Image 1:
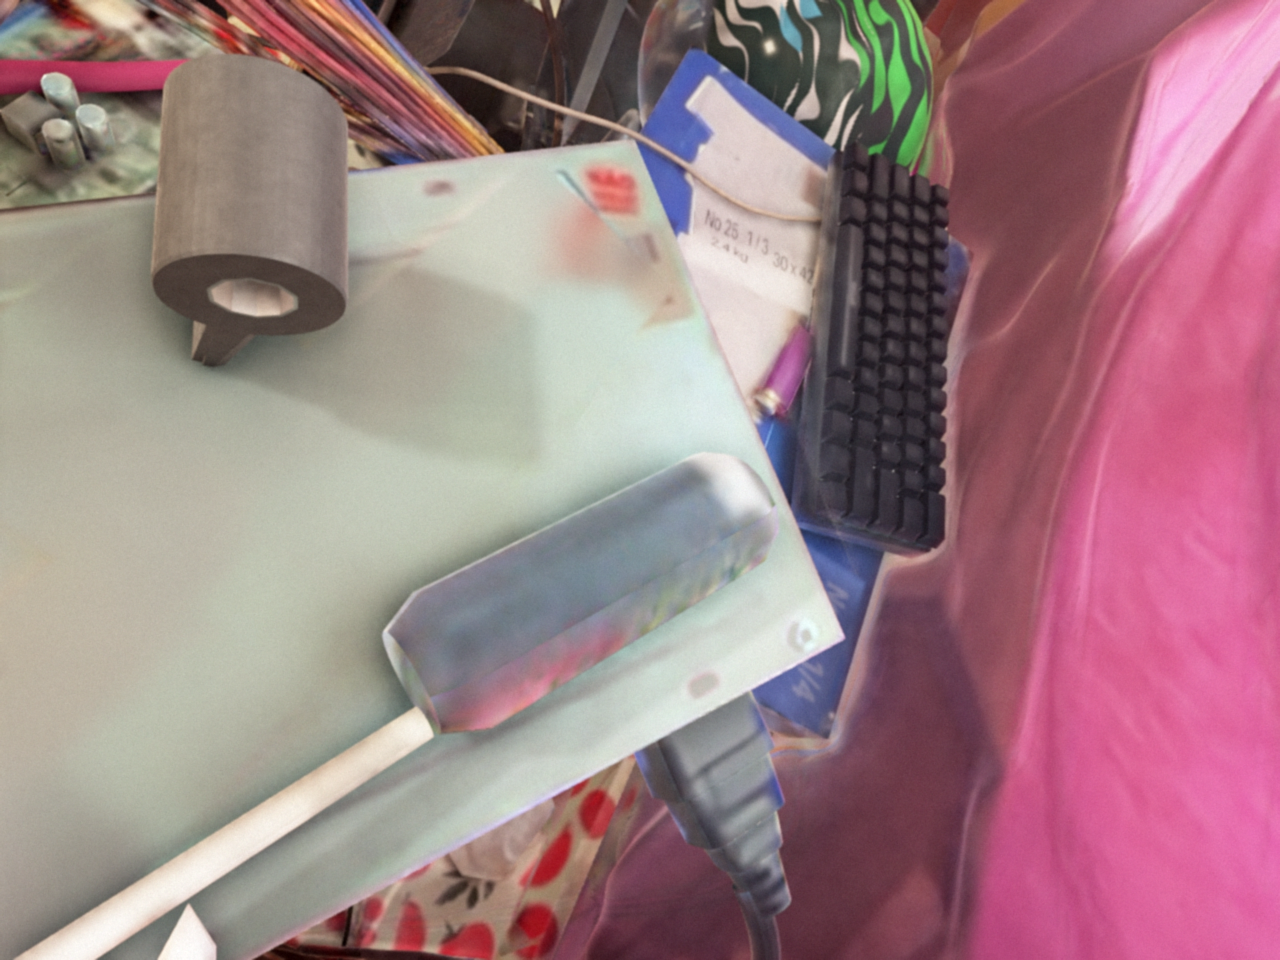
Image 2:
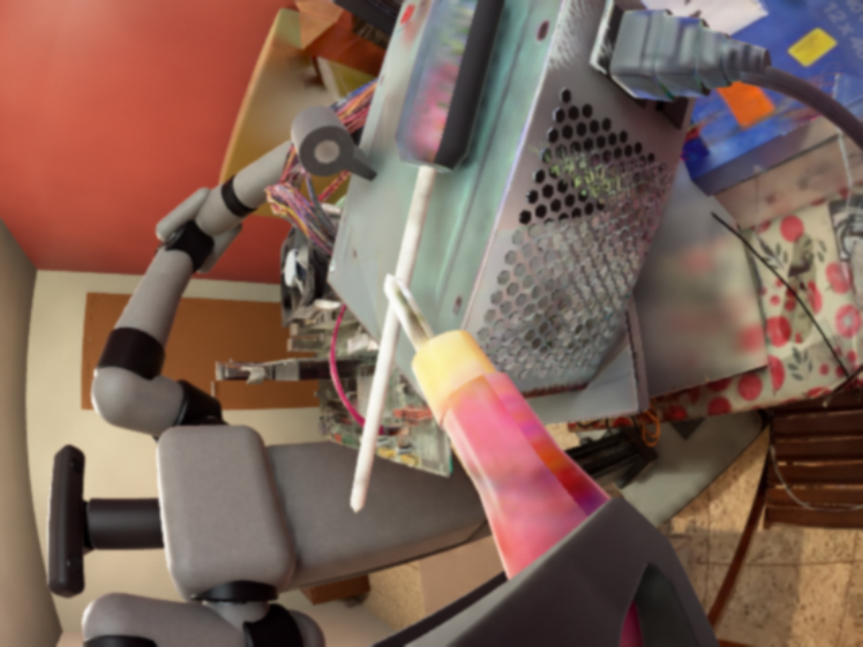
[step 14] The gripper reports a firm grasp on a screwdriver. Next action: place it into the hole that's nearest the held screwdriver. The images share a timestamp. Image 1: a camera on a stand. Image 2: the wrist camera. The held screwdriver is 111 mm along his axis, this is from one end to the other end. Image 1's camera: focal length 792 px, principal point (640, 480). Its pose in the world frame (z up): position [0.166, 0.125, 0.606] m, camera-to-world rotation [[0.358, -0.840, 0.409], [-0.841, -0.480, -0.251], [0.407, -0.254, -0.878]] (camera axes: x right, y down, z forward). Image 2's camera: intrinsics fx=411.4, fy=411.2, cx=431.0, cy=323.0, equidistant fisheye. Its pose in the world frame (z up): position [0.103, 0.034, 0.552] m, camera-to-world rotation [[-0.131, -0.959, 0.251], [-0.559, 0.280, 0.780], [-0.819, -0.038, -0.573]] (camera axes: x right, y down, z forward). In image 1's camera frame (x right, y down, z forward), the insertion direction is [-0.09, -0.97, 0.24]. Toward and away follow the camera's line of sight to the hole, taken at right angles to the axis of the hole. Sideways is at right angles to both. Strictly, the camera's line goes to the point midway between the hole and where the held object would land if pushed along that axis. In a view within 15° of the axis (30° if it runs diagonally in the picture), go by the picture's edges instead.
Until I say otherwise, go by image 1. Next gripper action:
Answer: Swing the screwdriver's rear end 2.0° to the near side, pivoting on its leading end. Shift the screwdriver 4.3 mm right and 4.8 mm to the near side. Then slide it straight in.
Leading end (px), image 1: (188, 903)
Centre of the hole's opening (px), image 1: (253, 298)
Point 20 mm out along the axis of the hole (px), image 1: (248, 450)
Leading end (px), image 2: (387, 273)
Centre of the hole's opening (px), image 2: (326, 151)
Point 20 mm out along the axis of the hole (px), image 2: (337, 173)
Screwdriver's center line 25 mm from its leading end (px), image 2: (425, 341)
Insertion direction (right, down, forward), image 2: [-0.38, -0.71, 0.59]
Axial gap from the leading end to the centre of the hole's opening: 69.7 mm
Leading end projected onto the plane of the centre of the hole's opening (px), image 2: (333, 164)
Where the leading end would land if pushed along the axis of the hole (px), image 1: (215, 310)
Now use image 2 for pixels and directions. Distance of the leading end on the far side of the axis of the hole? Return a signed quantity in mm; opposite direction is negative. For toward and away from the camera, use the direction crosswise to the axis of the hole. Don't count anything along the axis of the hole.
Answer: +6.4
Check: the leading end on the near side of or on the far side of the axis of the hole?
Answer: Far side
